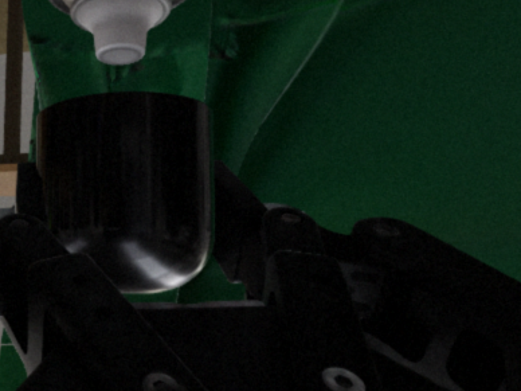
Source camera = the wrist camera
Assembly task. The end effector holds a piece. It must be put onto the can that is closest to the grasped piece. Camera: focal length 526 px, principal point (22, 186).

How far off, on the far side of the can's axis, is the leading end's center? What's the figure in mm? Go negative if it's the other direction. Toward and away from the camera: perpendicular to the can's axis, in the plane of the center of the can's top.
-1.5

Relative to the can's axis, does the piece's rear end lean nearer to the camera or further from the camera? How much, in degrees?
0°

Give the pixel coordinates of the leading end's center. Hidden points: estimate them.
(121, 119)

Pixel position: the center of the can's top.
(120, 56)

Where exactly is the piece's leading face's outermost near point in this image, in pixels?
(121, 91)

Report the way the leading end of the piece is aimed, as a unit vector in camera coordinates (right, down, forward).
[0.02, -0.99, 0.15]

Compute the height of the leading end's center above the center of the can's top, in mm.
21.3

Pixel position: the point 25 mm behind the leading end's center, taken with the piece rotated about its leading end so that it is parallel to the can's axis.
(122, 198)

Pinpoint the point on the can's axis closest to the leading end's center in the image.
(120, 120)

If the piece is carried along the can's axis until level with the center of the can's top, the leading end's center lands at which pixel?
(121, 54)

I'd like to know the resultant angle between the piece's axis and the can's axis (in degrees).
0
